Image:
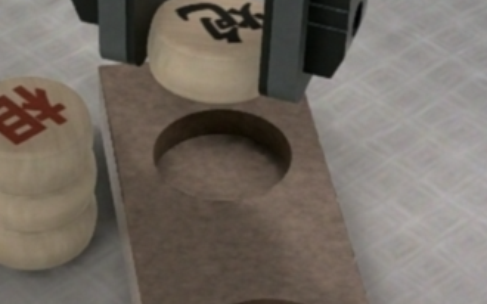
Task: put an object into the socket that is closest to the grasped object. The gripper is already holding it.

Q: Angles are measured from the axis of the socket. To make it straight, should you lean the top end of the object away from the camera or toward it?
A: toward

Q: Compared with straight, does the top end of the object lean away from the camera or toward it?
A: away

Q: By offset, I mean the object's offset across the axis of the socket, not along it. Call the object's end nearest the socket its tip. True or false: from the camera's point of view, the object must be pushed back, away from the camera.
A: True

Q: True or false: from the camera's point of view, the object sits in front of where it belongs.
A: True
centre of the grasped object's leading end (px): (214, 72)
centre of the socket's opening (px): (222, 153)
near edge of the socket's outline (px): (221, 200)
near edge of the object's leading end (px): (213, 107)
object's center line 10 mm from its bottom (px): (218, 23)
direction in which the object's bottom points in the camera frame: [-0.07, 0.82, 0.56]
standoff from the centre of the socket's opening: 28.1 mm
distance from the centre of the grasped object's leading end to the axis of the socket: 10.3 mm
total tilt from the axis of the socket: 8 deg
